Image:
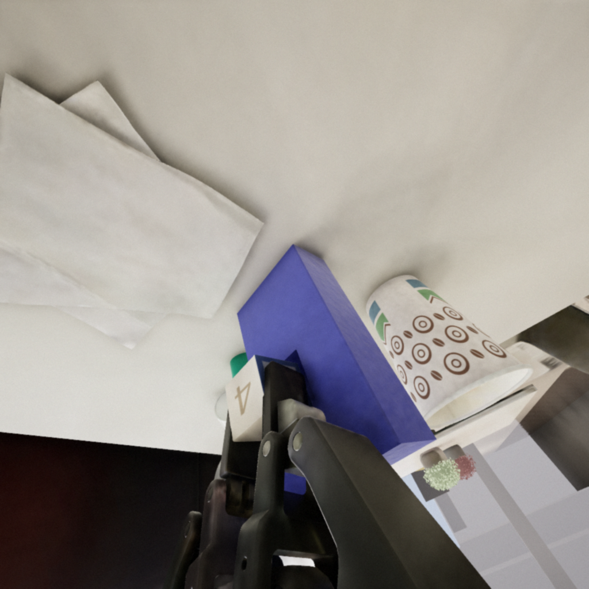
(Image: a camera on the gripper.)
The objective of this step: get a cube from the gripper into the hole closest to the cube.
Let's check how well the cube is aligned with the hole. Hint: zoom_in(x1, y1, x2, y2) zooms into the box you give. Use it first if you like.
zoom_in(180, 300, 390, 510)
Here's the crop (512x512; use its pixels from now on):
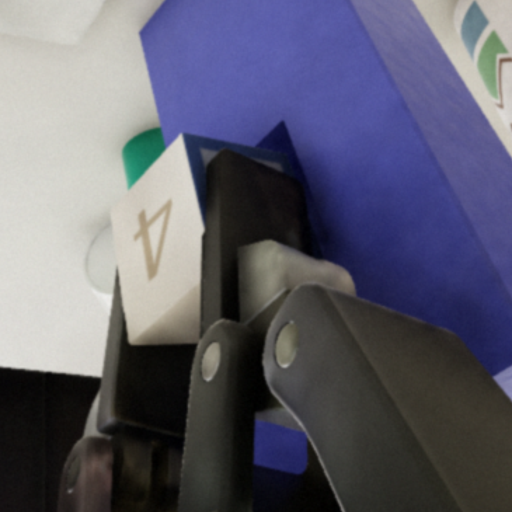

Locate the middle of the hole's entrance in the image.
(263, 212)

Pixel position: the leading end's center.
(267, 245)

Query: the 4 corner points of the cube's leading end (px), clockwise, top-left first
(214, 221), (287, 152), (331, 275), (245, 344)

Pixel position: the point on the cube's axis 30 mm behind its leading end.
(155, 235)

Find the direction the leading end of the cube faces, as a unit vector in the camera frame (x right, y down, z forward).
[0.74, 0.30, 0.60]

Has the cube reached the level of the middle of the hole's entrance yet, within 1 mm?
Yes

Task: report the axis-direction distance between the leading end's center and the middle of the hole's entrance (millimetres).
0.9 mm

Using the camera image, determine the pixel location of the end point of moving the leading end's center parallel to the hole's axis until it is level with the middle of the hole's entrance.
(269, 245)

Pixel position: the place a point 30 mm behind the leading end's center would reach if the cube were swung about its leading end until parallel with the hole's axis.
(156, 239)

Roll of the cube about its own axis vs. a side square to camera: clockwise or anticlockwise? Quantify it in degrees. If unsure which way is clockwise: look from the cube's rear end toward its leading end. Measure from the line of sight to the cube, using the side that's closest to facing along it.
Anticlockwise, 33°

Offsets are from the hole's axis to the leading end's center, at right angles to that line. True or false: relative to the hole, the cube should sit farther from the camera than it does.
True

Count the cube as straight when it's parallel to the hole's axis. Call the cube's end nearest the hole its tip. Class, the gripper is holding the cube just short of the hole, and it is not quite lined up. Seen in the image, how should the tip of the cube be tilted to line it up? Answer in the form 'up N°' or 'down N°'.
up 2°

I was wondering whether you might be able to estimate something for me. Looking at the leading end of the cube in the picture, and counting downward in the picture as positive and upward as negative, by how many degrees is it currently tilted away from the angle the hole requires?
+2°
